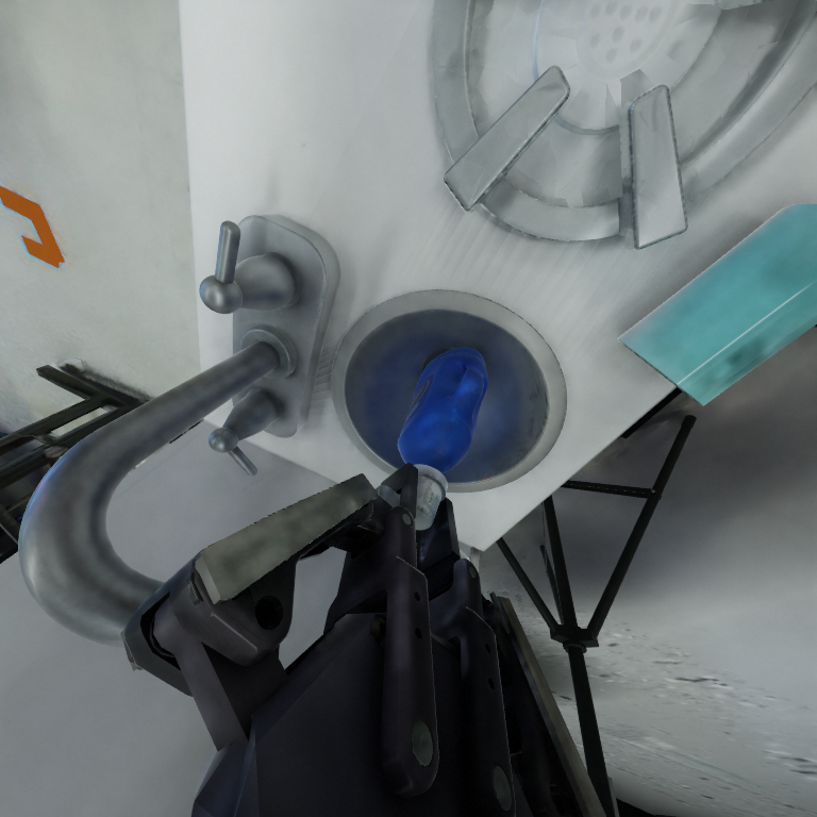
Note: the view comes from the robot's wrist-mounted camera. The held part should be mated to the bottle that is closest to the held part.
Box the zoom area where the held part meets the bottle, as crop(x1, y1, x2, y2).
crop(360, 400, 470, 510)
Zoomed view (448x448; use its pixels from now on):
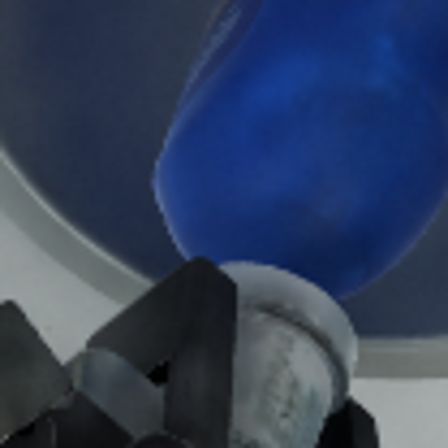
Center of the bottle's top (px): [288, 253]
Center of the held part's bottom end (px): [264, 330]
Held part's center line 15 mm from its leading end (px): [236, 420]
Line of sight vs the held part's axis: 49.8 deg
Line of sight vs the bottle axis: 44.1 deg
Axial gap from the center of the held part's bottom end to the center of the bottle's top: 12 mm
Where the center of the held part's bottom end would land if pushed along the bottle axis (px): [280, 266]

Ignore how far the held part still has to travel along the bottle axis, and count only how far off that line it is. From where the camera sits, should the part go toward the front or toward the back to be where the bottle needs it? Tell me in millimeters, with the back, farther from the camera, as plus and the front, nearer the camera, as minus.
-3 mm

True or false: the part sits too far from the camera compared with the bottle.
True

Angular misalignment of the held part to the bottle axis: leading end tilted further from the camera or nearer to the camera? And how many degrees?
Nearer, 1.9 deg
